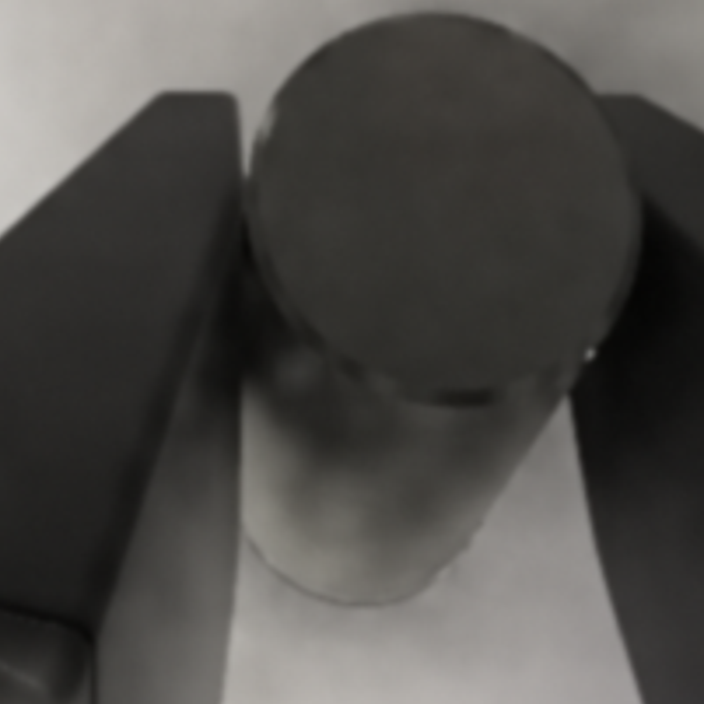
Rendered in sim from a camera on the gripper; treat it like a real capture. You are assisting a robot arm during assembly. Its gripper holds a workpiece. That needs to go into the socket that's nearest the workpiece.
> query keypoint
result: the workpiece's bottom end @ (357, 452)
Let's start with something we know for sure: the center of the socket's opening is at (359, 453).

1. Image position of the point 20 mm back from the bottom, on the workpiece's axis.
(384, 371)
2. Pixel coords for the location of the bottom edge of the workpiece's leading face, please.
(363, 600)
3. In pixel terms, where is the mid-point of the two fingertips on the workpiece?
(368, 196)
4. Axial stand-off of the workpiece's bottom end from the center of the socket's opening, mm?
Hard to tell when looking along the axis: about 0 to 13 mm. A side view would settle it.
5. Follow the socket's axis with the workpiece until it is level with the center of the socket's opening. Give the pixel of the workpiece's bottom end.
(355, 454)
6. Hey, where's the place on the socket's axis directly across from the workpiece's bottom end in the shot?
(361, 450)
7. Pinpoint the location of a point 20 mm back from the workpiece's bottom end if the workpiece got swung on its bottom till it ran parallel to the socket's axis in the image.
(364, 440)
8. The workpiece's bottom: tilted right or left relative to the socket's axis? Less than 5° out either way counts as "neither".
neither
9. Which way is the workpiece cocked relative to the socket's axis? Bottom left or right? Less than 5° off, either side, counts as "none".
none
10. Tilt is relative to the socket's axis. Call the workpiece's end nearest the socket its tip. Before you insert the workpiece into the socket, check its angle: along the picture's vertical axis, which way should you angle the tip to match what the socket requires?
Up
